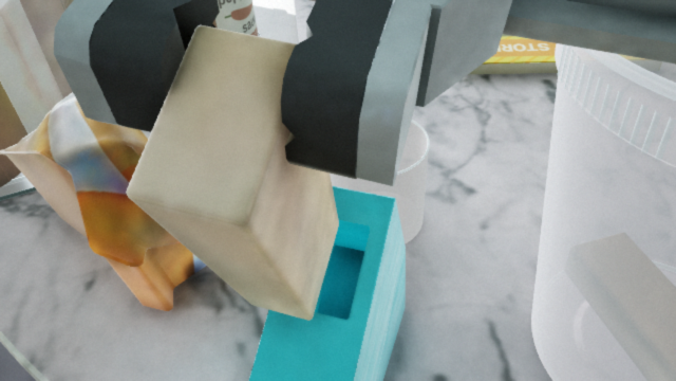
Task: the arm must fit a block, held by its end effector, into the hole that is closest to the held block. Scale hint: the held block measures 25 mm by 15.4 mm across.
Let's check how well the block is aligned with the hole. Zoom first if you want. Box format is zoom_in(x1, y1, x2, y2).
zoom_in(30, 1, 410, 381)
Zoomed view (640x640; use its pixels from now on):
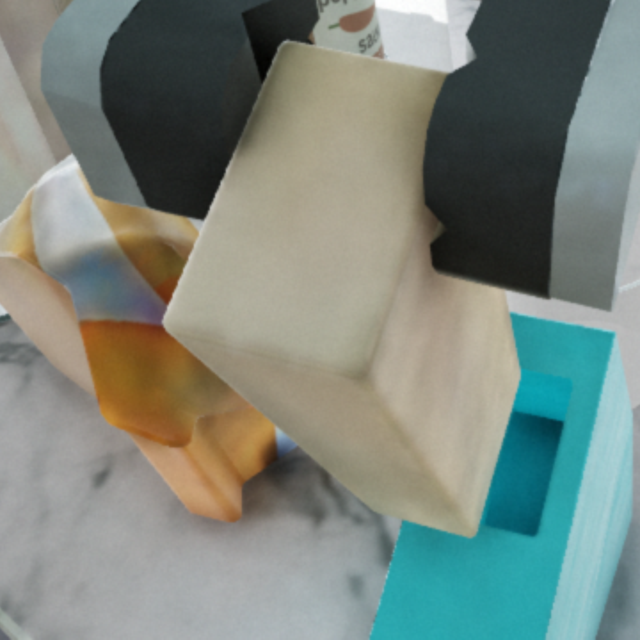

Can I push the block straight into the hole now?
No. Swing the block's rear end 6 degrees to the left, pivoting on its leading end. Shift the block 5.4 mm to the right and 2.8 mm toward the top of the picture. Then push it straight in.
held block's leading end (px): (448, 440)
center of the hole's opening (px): (506, 445)
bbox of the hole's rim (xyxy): [437, 360, 574, 537]
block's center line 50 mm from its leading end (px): (381, 313)
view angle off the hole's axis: 15 degrees
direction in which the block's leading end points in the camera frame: [0.06, 0.36, 0.93]
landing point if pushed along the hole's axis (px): (473, 464)
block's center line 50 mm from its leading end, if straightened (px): (330, 330)
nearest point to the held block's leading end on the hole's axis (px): (485, 420)
